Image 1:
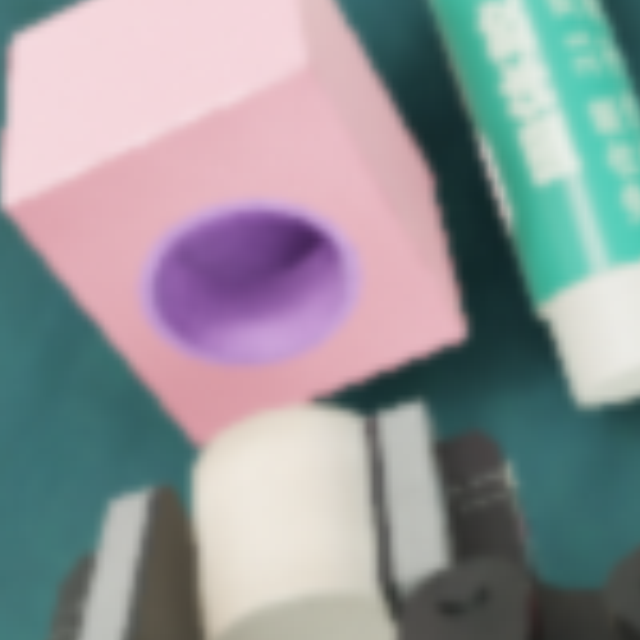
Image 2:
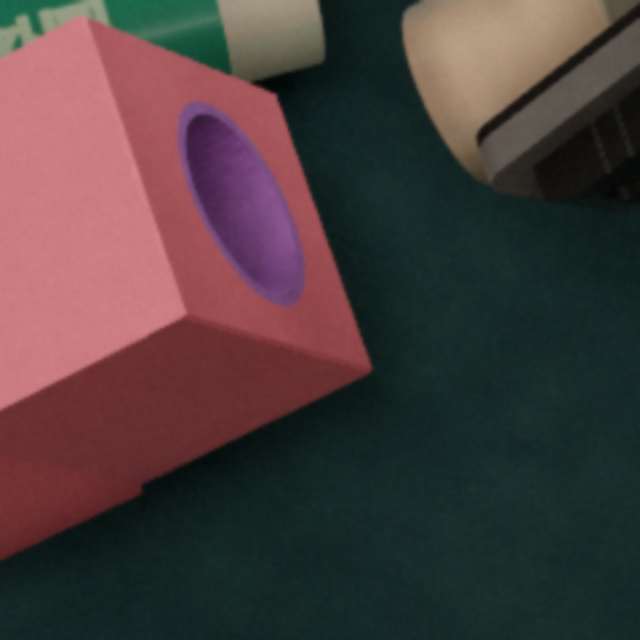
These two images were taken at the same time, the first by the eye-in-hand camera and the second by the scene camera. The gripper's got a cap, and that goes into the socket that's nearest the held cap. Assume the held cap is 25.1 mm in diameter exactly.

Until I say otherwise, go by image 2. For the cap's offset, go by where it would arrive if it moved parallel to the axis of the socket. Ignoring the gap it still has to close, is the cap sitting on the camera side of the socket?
No
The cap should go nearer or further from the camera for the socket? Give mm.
Nearer, 4.8 mm.
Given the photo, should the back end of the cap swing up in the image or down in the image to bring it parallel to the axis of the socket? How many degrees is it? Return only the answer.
1 degree up
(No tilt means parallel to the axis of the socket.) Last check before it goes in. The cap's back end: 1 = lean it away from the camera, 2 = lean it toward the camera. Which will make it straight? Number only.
2
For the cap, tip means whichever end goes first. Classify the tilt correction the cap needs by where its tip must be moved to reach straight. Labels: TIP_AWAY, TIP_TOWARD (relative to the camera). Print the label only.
TIP_AWAY
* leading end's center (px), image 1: (297, 475)
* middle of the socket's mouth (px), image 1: (250, 286)
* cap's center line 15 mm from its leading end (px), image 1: (310, 576)
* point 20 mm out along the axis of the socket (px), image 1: (262, 395)
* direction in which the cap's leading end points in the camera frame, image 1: [-0.13, -0.78, 0.61]
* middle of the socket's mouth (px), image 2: (242, 203)
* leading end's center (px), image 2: (451, 96)
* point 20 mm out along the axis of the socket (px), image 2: (371, 136)
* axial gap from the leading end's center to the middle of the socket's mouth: 30.4 mm
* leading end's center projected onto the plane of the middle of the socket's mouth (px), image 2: (254, 198)
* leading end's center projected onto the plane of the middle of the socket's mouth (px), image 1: (276, 303)
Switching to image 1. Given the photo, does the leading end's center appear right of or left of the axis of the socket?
right
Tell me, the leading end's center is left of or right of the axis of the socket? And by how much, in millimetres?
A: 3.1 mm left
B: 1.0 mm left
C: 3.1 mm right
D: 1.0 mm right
C
